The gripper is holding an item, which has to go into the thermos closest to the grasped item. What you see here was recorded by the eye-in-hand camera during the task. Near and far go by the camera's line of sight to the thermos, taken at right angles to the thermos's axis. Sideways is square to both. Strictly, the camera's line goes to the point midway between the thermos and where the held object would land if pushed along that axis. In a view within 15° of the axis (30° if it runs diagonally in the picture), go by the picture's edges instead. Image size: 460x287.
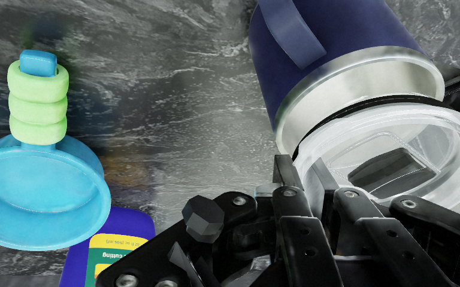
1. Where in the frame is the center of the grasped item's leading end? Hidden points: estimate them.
[370, 152]
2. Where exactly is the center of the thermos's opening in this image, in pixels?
[358, 124]
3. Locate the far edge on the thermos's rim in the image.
[375, 159]
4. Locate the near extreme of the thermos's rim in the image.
[334, 76]
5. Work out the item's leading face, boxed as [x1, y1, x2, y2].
[292, 88, 456, 198]
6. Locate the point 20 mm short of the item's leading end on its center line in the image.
[382, 183]
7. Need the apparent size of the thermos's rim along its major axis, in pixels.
168 px
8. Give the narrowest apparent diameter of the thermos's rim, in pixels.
91 px
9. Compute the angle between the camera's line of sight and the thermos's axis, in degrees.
55°
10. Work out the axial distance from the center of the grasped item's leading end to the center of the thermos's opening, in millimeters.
18.5 mm
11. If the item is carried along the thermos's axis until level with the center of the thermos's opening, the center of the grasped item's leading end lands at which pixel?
[357, 125]
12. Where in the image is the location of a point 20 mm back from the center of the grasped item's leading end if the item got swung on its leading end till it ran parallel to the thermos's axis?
[387, 185]
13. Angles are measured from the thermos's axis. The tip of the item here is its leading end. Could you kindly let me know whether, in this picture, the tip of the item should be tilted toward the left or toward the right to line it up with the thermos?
The tip should be tilted toward the left.
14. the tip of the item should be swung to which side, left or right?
left
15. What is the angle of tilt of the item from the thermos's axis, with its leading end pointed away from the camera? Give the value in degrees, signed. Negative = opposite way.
10
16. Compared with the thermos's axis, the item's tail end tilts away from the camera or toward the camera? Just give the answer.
Toward
